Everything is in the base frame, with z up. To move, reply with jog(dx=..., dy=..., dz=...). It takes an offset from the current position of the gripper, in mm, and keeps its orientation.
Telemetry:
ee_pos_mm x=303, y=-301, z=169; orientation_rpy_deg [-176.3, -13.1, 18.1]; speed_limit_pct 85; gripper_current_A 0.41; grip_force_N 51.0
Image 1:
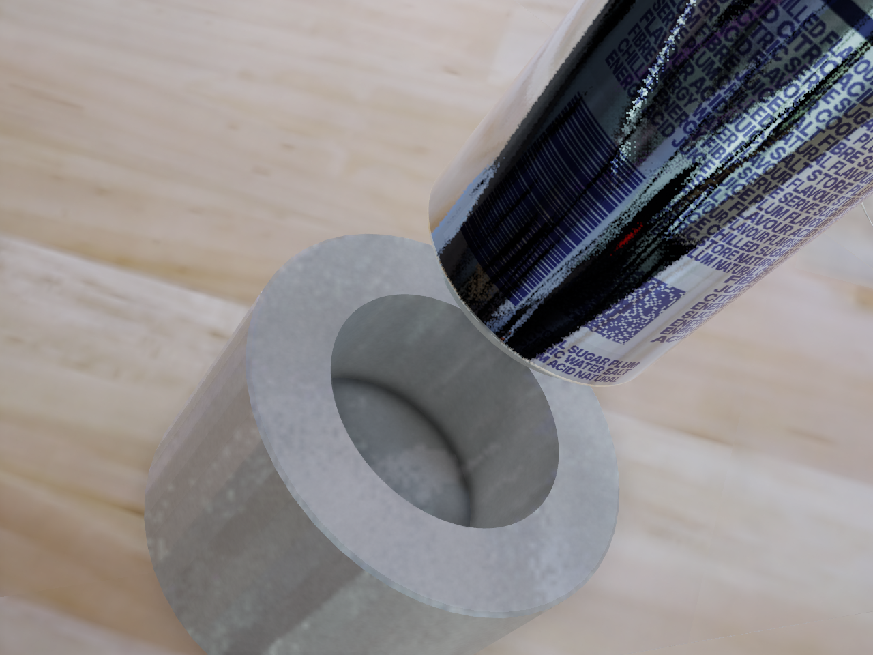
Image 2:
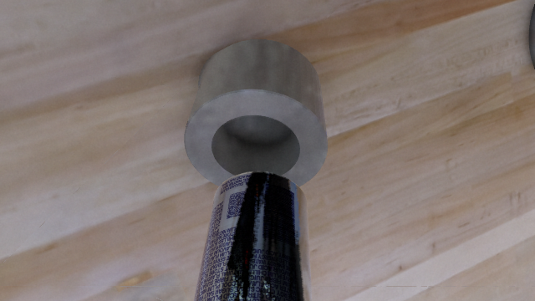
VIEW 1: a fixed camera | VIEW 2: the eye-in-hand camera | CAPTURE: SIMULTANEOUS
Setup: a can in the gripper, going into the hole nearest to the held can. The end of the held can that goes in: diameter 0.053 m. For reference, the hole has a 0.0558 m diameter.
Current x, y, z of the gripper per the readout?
x=303, y=-301, z=169
